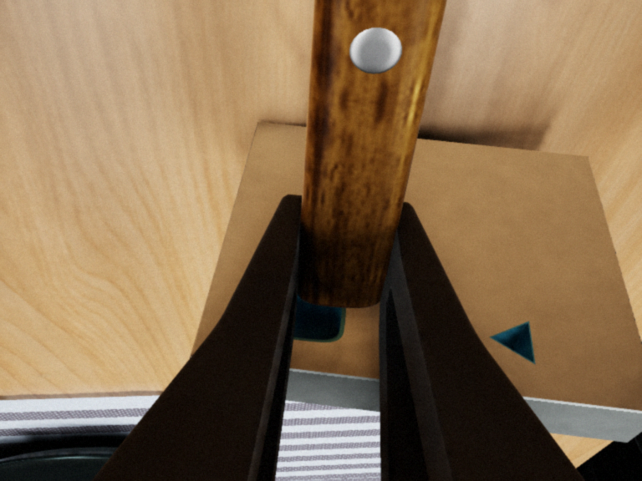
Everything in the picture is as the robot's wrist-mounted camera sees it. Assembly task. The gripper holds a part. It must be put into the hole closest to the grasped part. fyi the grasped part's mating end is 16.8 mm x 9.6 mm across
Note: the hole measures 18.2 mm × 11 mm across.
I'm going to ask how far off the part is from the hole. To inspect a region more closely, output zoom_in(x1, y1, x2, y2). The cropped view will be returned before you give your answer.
zoom_in(180, 50, 530, 400)
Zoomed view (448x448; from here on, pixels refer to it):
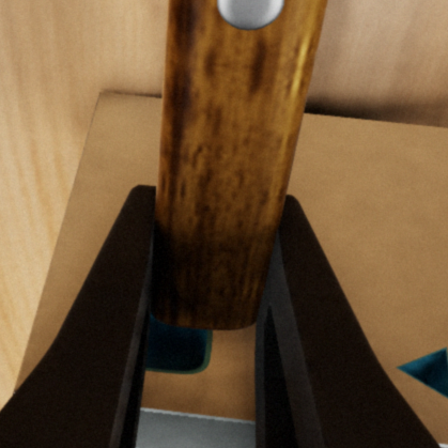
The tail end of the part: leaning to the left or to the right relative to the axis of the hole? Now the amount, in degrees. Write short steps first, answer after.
Leading end at [203, 311]
50 mm back along its center line: [239, 35]
If it were straight, that would be at [236, 37]
The difference has a component of 2.9 px to the right
At about 9.83 px/mm, that's 2.9 / 9.83 = 0.3 mm
Its tail end leans asin(0.3 / 50) = 0° that way
Answer: 0 degrees
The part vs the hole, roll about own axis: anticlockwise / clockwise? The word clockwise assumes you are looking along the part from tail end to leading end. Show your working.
Across its leading end, its midline runs from [158, 308] to [249, 313]
Matched to the hole, that would run from [158, 305] to [249, 316]
So it's rolled about 4° anticlockwise
Answer: Anticlockwise
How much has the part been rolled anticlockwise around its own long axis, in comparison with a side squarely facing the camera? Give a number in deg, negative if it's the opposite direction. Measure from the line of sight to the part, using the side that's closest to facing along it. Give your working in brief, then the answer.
Across its leading end, its midline runs from [158, 308] to [249, 313]
Square to the camera, that would run from [158, 305] to [249, 317]
So it's rolled about 5° anticlockwise
Answer: 5
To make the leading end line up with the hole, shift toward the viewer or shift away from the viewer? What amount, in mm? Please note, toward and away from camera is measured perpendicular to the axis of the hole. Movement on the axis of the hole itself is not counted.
Away, 0.8 mm
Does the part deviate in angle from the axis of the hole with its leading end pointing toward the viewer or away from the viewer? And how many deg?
0 degrees
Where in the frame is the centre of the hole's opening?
[152, 339]
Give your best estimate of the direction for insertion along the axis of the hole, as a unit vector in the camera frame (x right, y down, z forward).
[-0.04, 0.63, 0.78]
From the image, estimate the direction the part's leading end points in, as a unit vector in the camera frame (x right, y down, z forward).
[-0.05, 0.63, 0.77]
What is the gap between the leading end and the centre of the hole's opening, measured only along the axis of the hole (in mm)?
10.6 mm
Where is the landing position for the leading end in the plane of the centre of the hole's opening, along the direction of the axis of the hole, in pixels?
[199, 346]
